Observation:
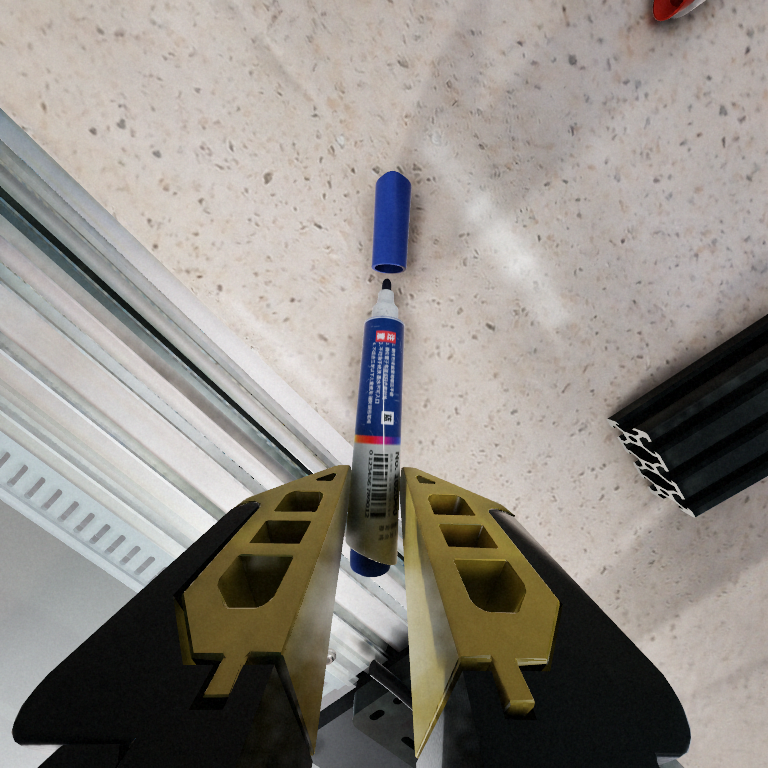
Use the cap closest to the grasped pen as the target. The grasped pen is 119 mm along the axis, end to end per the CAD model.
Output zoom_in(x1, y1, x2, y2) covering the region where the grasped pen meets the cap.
zoom_in(340, 240, 440, 340)
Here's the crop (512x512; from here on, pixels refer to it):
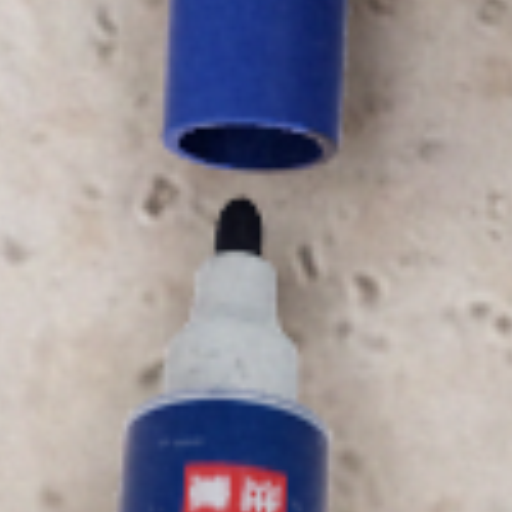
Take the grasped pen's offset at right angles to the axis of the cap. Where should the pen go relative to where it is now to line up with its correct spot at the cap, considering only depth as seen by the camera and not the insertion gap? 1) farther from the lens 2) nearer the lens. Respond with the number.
2
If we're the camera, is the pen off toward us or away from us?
away from us
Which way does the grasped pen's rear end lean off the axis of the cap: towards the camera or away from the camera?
Towards
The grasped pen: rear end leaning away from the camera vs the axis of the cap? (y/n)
No
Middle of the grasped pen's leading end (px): (241, 200)
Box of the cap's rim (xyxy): [178, 125, 322, 169]
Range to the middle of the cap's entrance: 11.4 cm
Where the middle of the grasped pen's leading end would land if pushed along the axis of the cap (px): (242, 169)
